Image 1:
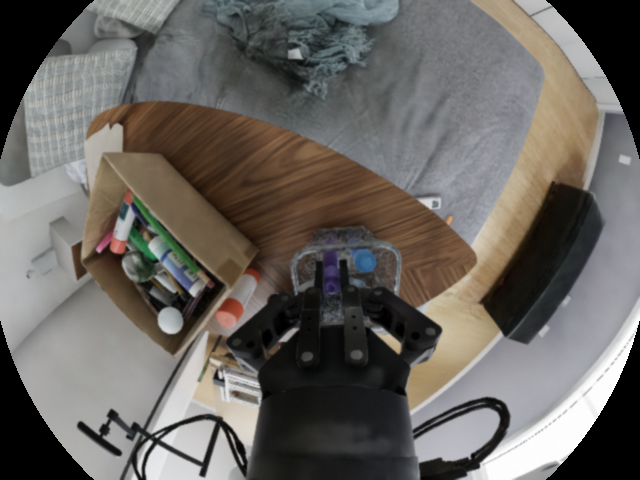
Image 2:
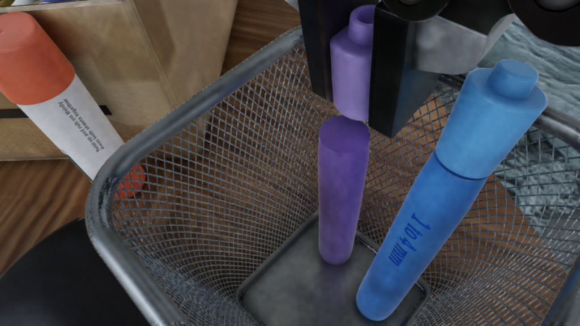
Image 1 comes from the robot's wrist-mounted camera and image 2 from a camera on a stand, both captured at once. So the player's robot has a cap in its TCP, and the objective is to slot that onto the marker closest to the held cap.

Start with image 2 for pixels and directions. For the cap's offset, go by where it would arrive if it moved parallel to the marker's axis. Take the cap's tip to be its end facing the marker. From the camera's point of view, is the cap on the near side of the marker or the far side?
The far side.

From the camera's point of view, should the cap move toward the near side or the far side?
Toward the near side.

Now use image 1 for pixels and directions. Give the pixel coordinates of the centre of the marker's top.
(329, 269)

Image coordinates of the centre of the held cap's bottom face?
(332, 272)

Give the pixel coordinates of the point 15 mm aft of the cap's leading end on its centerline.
(331, 281)

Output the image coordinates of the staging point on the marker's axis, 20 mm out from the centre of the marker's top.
(329, 280)

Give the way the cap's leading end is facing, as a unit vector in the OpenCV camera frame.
[0.06, -0.36, 0.93]

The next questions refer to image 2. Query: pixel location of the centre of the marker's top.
(344, 133)

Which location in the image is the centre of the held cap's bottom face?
(361, 101)

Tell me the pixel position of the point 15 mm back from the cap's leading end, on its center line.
(366, 56)

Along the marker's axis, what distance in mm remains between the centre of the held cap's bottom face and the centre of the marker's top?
12.7 mm

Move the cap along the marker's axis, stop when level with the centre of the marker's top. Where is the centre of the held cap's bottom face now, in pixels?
(357, 130)

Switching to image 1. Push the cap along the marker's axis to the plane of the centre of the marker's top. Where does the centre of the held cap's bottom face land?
(331, 266)
